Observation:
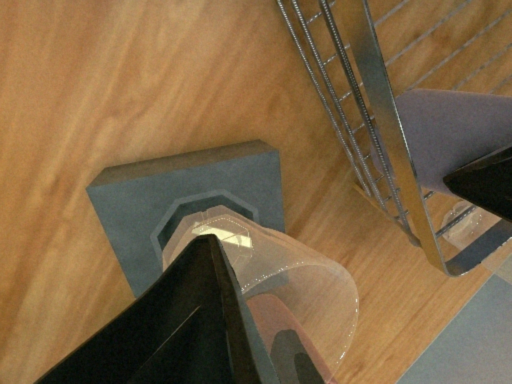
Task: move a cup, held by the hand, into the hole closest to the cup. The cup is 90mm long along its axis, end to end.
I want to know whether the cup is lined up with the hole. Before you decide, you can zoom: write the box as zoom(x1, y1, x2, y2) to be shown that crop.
zoom(130, 84, 430, 384)
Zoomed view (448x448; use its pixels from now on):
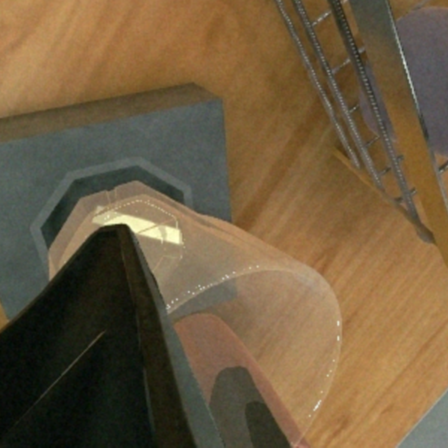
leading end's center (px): (123, 247)
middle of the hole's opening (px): (120, 233)
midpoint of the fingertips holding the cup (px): (205, 312)
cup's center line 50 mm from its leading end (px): (166, 312)
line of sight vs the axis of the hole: 34°
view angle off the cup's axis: 34°
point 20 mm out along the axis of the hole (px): (126, 257)
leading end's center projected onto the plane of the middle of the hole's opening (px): (120, 234)
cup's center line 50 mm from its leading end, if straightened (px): (142, 330)

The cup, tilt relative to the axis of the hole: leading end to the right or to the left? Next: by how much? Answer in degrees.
left, 11°

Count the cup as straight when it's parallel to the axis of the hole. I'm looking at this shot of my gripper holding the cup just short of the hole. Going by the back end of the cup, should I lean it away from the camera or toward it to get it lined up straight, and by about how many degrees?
Away from the camera, 4°

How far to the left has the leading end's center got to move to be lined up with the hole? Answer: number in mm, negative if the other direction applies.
-0.4
